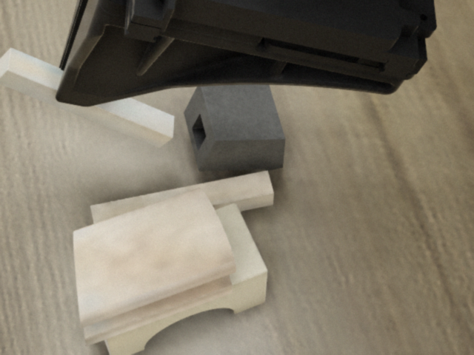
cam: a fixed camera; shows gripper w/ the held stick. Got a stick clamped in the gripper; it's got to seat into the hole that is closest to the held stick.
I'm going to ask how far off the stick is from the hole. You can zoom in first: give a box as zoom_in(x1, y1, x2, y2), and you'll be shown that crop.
zoom_in(70, 40, 260, 230)
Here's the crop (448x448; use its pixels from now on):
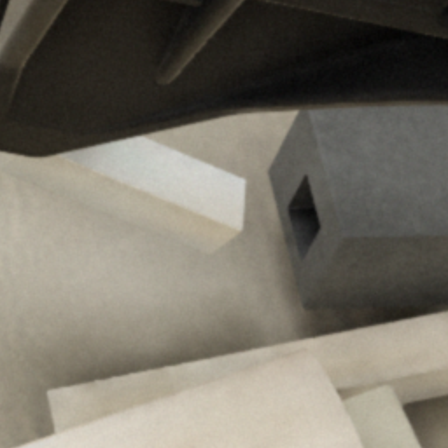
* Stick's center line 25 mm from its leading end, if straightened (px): (79, 221)
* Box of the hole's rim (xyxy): [287, 172, 320, 262]
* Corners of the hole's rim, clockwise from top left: (306, 172), (320, 227), (301, 262), (287, 208)
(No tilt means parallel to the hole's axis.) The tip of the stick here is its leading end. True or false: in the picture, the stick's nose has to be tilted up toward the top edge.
True
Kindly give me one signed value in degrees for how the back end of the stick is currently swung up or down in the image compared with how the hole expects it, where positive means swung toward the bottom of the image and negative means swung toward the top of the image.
-21°
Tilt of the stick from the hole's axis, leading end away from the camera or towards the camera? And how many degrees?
Away, 8°
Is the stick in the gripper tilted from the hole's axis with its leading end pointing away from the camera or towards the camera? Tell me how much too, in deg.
Away, 8°
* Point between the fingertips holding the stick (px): (10, 112)
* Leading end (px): (228, 217)
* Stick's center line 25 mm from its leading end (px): (95, 163)
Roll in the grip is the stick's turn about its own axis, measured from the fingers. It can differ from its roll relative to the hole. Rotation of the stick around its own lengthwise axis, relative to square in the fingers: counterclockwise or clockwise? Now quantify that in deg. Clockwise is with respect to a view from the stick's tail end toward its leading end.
Clockwise, 1°
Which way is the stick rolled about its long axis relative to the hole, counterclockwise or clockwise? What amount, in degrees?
Clockwise, 5°
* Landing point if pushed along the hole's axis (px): (291, 216)
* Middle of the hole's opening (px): (303, 217)
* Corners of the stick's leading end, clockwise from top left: (213, 205), (247, 179), (244, 230), (210, 256)
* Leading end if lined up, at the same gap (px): (240, 219)
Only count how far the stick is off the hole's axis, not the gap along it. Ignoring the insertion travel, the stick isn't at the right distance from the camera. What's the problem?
It's too far from the camera.
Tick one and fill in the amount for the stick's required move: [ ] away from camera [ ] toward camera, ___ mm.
Toward camera, 5.5 mm
